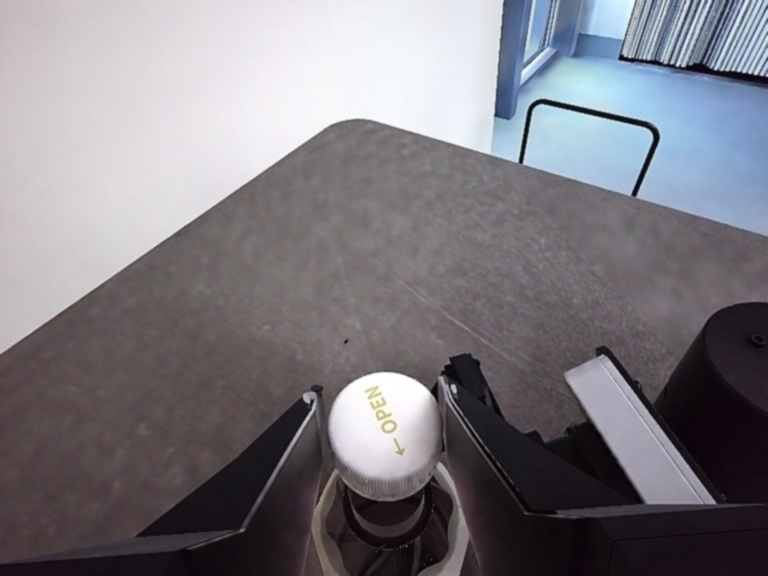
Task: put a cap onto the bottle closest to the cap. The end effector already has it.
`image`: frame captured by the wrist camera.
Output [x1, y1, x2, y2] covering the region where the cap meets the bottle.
[240, 330, 480, 570]
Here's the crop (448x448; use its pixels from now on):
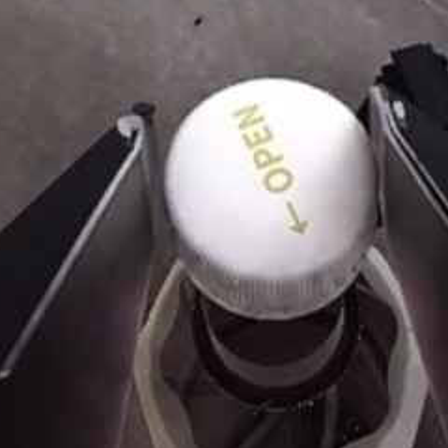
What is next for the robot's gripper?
Shift the cap 1.6 mm left and 1.9 mm toward the camera. Then slide it straight on.
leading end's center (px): [273, 214]
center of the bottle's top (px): [272, 286]
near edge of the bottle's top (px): [282, 365]
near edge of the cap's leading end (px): [287, 319]
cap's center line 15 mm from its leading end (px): [269, 169]
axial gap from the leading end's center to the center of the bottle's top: 25.0 mm
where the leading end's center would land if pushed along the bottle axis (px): [280, 274]
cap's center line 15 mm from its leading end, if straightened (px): [268, 170]
